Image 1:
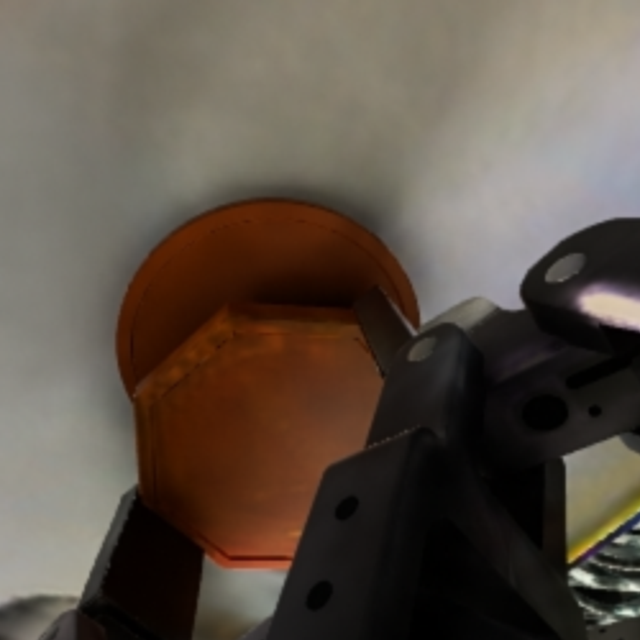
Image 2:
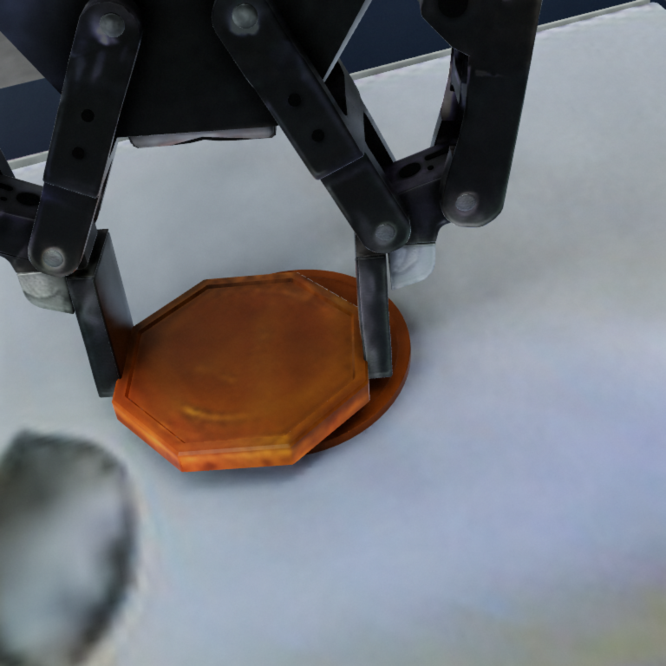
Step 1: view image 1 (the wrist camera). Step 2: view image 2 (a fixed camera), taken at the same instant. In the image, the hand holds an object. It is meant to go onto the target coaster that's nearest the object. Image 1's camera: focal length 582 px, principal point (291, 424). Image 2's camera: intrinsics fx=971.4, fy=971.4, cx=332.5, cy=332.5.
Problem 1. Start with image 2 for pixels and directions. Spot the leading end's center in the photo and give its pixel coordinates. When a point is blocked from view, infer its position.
(246, 374)
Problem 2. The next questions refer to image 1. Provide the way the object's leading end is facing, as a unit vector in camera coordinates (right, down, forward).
[-0.08, -0.50, 0.86]
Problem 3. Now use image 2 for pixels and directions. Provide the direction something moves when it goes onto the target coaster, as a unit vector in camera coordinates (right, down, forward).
[0.13, 0.68, 0.72]
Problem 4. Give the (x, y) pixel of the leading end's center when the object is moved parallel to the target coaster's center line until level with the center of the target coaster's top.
(252, 395)
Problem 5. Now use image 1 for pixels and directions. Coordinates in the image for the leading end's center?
(284, 442)
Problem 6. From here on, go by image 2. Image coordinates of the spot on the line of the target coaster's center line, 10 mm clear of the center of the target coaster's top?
(282, 326)
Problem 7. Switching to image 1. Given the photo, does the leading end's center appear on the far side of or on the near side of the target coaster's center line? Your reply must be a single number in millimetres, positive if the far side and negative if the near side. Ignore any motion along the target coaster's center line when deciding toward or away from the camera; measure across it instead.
+17.1
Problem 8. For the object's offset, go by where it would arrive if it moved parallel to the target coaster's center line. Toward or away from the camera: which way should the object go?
Toward the camera
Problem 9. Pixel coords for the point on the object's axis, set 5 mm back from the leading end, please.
(285, 454)
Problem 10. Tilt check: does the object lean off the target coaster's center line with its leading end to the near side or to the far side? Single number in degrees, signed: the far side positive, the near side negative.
+5
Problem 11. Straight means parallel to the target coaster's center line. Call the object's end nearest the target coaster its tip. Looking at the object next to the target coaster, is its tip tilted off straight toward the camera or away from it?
Its tip is tilted off away from the camera.
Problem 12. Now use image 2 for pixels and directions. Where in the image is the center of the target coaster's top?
(288, 351)
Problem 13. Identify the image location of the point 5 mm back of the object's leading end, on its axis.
(243, 360)
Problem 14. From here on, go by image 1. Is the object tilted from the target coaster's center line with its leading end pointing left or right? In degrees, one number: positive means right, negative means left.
0
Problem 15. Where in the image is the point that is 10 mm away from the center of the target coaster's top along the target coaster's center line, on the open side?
(274, 382)
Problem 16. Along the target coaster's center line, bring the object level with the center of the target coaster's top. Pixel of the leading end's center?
(281, 421)
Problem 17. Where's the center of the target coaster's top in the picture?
(271, 358)
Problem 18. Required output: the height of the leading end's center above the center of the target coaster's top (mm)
8.3 mm
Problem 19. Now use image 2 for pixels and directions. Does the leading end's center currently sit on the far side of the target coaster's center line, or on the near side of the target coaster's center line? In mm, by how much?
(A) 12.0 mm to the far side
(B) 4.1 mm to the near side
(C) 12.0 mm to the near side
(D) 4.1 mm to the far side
C
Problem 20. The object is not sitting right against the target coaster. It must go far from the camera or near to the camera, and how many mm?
Far from the camera, by 12.0 mm.
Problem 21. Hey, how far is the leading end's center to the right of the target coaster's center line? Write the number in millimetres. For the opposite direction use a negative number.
-12.2
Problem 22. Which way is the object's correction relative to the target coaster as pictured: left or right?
Right
